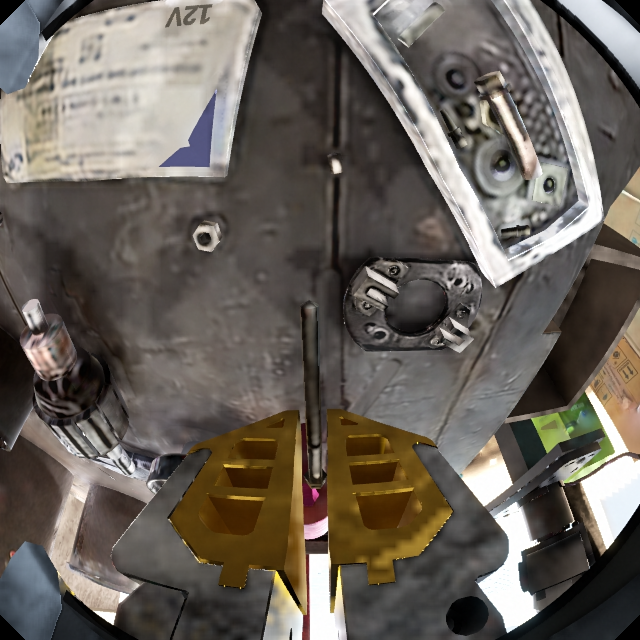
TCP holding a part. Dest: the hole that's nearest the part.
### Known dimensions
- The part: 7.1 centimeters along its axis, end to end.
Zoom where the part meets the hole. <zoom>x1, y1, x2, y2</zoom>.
<zoom>260, 420, 370, 530</zoom>
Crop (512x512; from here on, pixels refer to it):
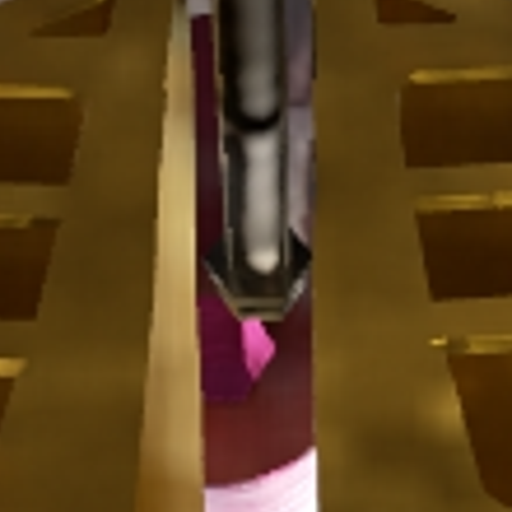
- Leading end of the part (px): (260, 291)
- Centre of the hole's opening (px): (210, 347)
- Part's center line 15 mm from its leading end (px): (254, 172)
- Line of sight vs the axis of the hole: 19°
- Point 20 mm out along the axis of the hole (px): (201, 266)
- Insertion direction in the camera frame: [-0.01, 0.79, 0.62]
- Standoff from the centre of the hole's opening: 10 mm
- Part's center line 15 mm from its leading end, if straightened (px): (259, 220)
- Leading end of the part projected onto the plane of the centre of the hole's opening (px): (260, 330)
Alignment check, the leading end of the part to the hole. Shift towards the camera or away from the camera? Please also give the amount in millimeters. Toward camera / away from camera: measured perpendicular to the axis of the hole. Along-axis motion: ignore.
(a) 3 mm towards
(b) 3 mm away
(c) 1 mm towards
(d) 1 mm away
c
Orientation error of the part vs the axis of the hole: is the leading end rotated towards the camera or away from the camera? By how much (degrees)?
16° towards
